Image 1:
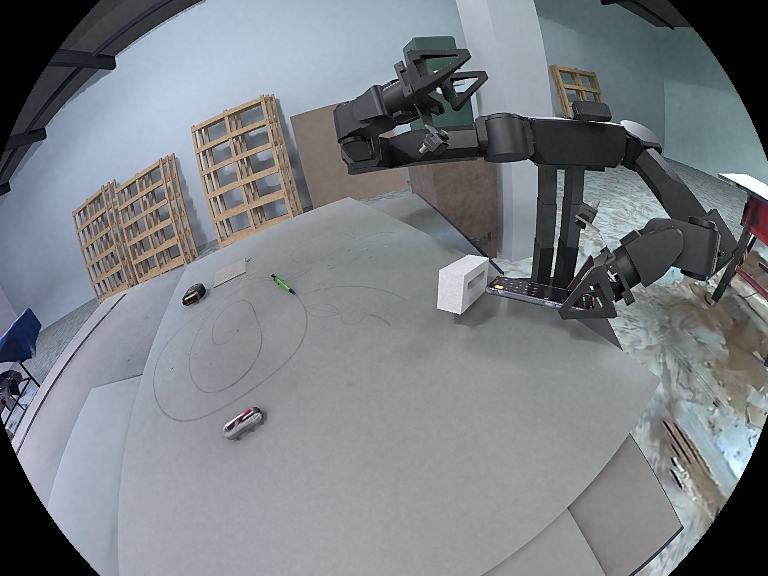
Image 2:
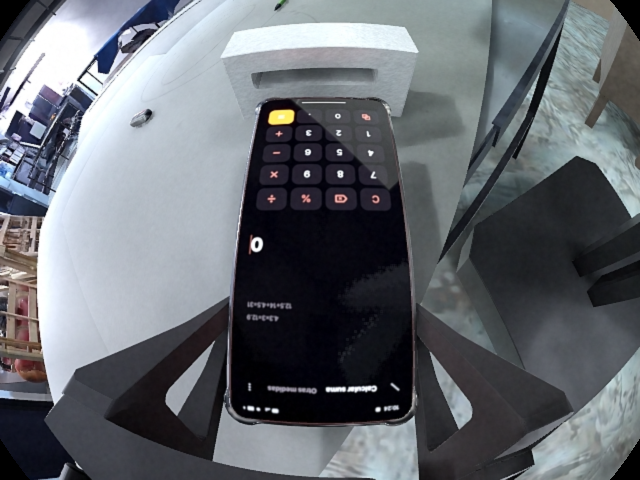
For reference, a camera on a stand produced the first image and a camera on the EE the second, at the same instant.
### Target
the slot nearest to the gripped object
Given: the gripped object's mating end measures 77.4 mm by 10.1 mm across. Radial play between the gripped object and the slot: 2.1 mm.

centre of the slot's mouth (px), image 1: (476, 280)
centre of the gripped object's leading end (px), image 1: (491, 283)
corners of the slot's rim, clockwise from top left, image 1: (467, 283), (484, 269), (483, 278), (466, 292)
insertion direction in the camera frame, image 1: [-0.80, -0.20, 0.57]
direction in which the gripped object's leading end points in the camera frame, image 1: [-0.79, -0.20, 0.57]
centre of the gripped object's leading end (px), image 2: (323, 100)
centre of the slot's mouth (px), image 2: (314, 76)
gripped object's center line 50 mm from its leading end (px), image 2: (322, 167)
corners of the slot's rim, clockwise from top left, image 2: (250, 73), (379, 69), (376, 85), (254, 89)
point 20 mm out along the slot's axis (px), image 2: (313, 95)
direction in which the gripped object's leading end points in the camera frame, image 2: [0.01, -0.95, 0.33]
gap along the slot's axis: 22.7 mm
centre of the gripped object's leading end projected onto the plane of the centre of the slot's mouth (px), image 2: (323, 78)
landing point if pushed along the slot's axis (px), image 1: (477, 280)

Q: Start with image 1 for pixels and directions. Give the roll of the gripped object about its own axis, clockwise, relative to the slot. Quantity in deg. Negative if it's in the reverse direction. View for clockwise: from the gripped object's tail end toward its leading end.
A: 1

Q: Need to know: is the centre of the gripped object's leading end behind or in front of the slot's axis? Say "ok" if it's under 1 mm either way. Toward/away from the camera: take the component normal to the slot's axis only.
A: behind

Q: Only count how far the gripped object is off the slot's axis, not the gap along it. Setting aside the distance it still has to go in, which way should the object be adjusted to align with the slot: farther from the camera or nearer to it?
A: Nearer
